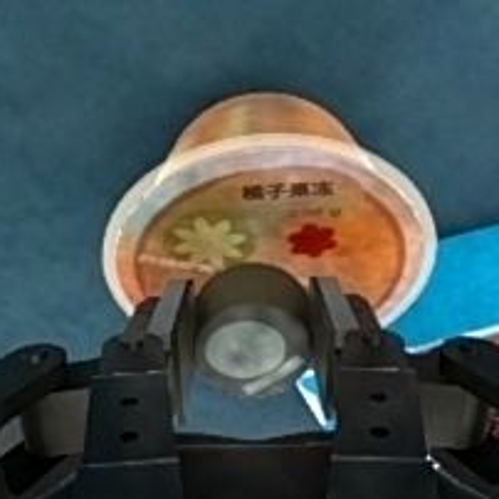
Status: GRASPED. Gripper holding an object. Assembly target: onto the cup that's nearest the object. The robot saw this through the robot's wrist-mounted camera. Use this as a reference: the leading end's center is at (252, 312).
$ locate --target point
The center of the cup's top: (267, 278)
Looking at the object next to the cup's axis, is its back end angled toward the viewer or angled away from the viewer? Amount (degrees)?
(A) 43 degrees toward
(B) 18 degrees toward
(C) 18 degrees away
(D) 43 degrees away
B
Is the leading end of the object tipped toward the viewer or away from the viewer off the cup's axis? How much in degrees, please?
away, 18 degrees
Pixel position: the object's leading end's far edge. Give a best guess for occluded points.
(255, 357)
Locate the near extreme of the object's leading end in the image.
(249, 261)
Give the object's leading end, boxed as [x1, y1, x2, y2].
[193, 261, 310, 357]
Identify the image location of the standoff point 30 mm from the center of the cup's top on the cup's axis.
(273, 372)
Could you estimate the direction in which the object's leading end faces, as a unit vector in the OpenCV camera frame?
[-0.03, -0.48, 0.88]
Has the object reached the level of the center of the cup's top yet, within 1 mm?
no
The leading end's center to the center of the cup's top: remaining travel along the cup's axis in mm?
12 mm
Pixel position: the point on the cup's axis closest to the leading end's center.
(270, 312)
